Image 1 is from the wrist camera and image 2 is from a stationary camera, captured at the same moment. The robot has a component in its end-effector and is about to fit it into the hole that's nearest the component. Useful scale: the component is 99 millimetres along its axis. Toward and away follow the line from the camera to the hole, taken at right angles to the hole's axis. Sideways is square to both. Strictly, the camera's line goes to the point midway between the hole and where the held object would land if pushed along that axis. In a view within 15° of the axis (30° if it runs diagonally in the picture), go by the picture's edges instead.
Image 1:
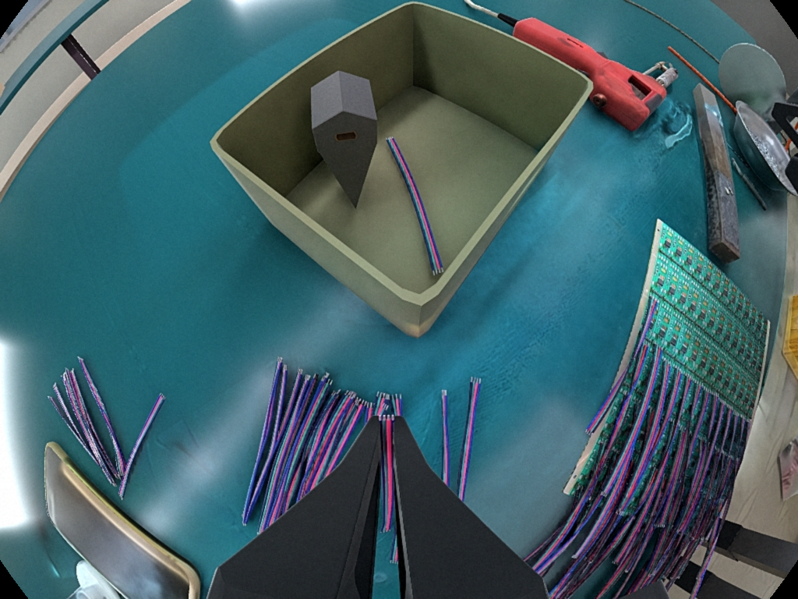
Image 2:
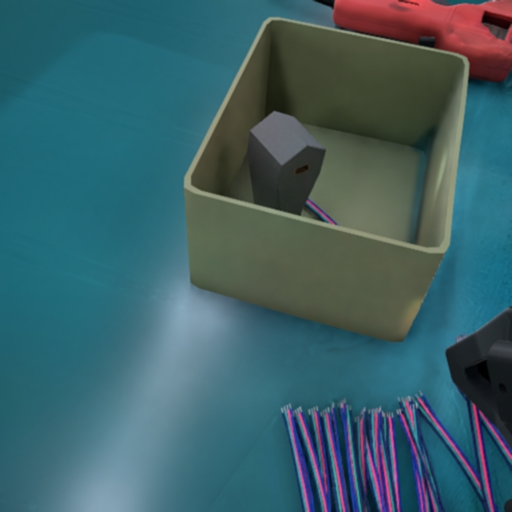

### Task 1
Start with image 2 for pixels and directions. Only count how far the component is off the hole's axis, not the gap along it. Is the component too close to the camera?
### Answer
Yes.
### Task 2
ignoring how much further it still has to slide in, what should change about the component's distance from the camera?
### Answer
make it farther
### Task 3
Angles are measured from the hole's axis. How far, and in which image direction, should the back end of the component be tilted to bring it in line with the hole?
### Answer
32° to the right
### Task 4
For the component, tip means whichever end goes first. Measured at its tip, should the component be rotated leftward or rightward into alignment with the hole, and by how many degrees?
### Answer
Leftward, 32°
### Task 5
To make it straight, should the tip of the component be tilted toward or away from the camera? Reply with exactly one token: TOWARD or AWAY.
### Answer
AWAY
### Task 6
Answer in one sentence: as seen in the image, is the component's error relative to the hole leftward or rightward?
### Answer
Its error is rightward.
